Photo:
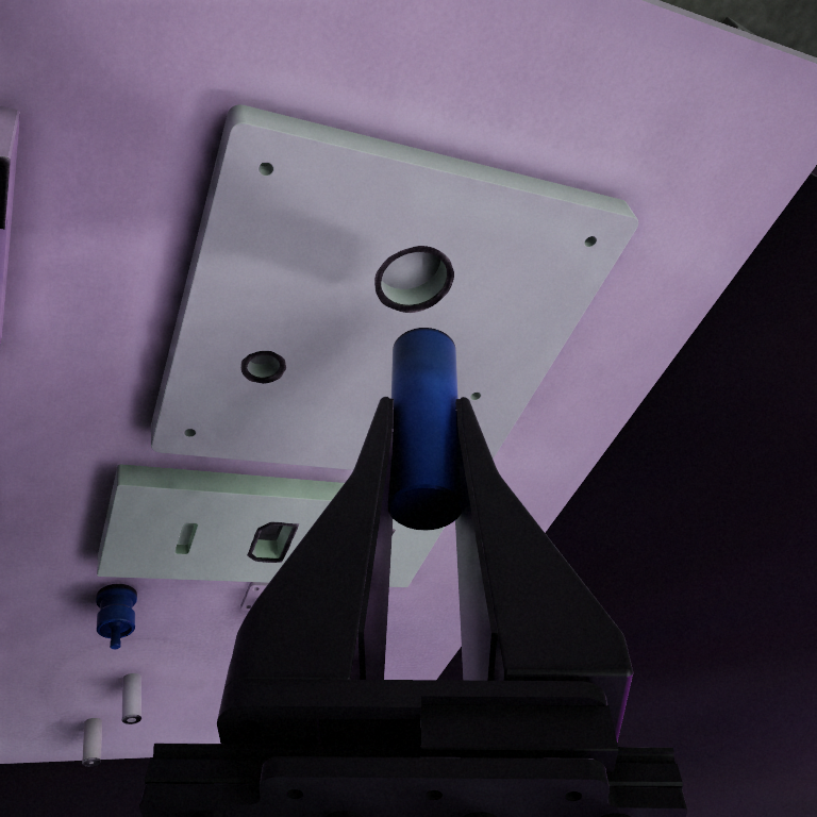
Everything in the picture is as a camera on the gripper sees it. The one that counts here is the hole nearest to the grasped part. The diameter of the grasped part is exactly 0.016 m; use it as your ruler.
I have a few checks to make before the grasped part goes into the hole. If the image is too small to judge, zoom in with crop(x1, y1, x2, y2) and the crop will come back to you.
crop(170, 180, 590, 600)
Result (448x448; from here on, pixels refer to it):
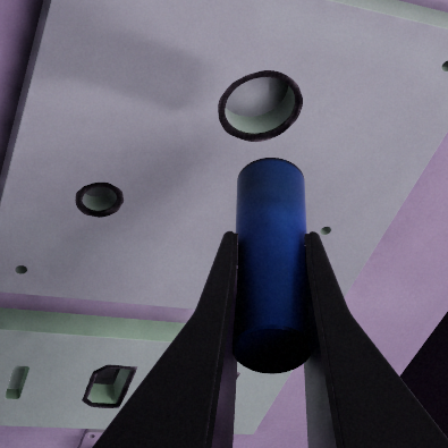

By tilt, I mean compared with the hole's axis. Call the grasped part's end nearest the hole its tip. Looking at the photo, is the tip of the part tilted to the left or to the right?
To the right.

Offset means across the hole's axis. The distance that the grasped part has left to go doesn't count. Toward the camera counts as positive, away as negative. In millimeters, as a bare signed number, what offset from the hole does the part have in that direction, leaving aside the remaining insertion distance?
-2.3

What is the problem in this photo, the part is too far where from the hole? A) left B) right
A

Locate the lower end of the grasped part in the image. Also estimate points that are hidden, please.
[270, 181]

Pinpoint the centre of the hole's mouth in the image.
[260, 106]

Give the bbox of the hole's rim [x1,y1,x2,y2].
[225, 77, 295, 135]

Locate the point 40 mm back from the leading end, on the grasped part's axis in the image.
[271, 313]

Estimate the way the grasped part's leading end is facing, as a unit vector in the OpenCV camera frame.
[0.01, -0.73, 0.69]

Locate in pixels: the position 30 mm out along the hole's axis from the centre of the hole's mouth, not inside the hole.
[287, 186]

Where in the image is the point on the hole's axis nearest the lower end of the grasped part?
[281, 170]

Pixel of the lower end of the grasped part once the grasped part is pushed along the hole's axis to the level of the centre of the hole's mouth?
[250, 117]
